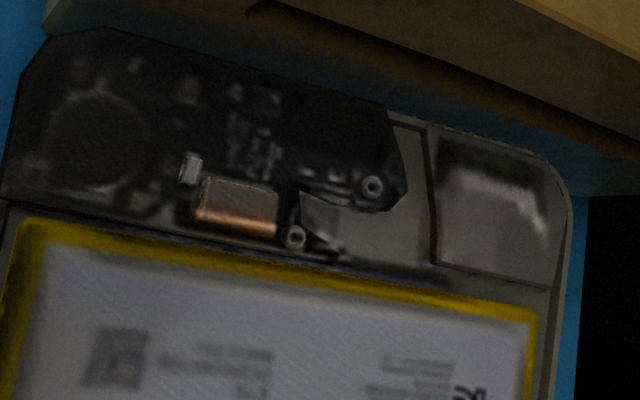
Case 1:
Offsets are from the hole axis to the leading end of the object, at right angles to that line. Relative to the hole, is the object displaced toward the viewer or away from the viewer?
Toward the viewer
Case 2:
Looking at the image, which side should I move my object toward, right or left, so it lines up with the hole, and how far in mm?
Right, 22.3 mm
